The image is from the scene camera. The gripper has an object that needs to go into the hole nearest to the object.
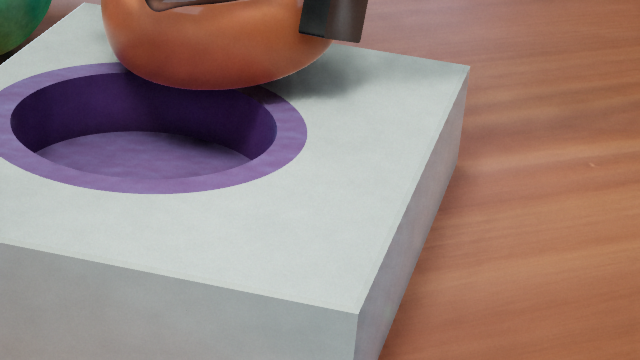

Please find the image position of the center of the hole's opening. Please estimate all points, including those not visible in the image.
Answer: (145, 121)
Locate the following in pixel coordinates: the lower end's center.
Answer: (226, 37)
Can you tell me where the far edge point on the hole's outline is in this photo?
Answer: (150, 72)
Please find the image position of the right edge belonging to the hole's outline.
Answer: (277, 127)
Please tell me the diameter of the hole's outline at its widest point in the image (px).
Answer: 266
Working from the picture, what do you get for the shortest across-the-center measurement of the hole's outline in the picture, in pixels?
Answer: 106
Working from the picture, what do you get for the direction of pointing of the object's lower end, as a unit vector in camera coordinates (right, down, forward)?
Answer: [0.06, 0.83, 0.55]
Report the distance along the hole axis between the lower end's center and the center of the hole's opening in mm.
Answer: 7.6 mm
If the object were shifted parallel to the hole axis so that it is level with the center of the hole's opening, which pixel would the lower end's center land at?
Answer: (224, 64)
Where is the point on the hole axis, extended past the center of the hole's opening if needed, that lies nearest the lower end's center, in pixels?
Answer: (146, 91)
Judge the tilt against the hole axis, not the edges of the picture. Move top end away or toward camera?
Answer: away
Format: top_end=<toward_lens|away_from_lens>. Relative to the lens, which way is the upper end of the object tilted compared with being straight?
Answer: top_end=toward_lens
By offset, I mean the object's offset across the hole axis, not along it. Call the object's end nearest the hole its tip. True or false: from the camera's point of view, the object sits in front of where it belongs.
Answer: False
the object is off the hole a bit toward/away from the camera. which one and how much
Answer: away, 39.5 mm
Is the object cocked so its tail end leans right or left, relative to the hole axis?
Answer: Left
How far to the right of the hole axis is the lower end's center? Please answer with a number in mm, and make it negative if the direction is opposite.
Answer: 18.7
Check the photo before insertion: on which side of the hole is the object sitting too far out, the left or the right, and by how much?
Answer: The right, 18.7 mm
